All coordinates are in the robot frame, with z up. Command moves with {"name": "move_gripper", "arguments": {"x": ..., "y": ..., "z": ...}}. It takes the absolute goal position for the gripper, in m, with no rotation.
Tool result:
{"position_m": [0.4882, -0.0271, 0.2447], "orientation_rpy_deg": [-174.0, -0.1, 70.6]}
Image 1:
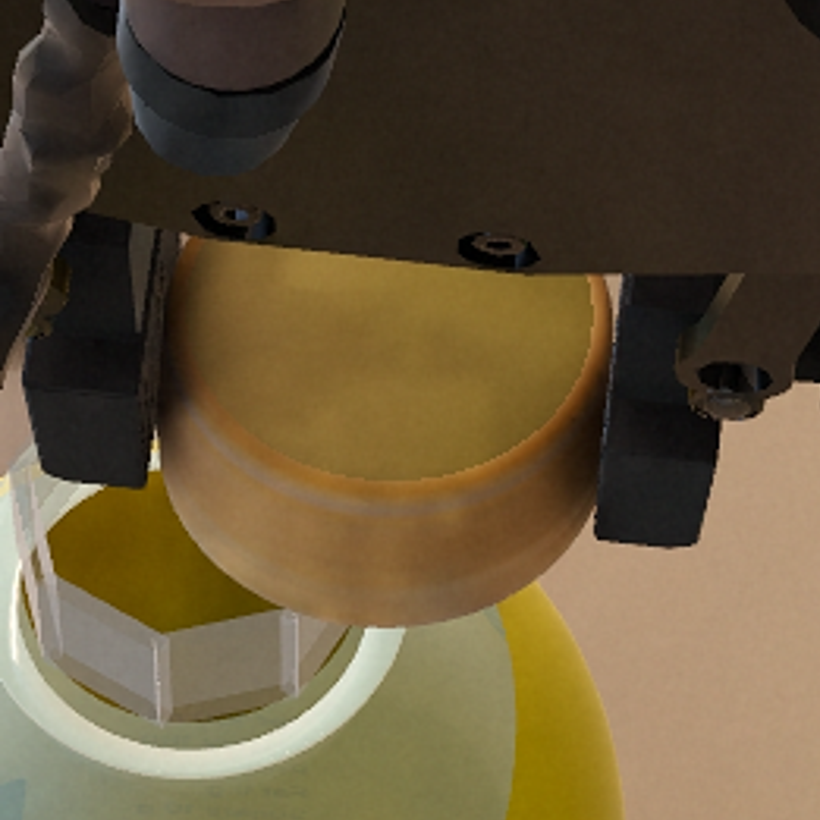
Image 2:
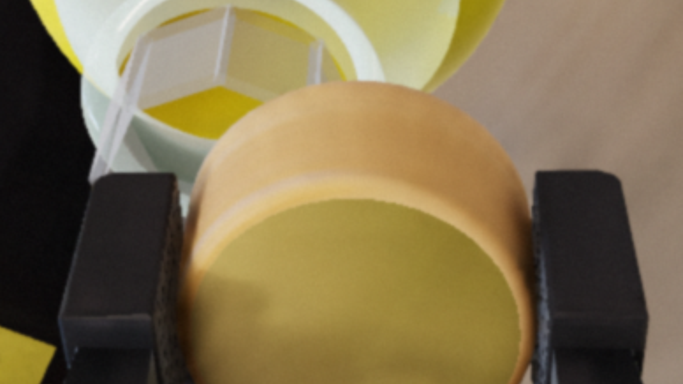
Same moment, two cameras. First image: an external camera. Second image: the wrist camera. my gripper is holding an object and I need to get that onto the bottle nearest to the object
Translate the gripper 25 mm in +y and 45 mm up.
{"name": "move_gripper", "arguments": {"x": 0.4882, "y": -0.0021, "z": 0.2897}}
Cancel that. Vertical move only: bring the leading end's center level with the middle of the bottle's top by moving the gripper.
{"name": "move_gripper", "arguments": {"x": 0.4882, "y": -0.0271, "z": 0.2364}}
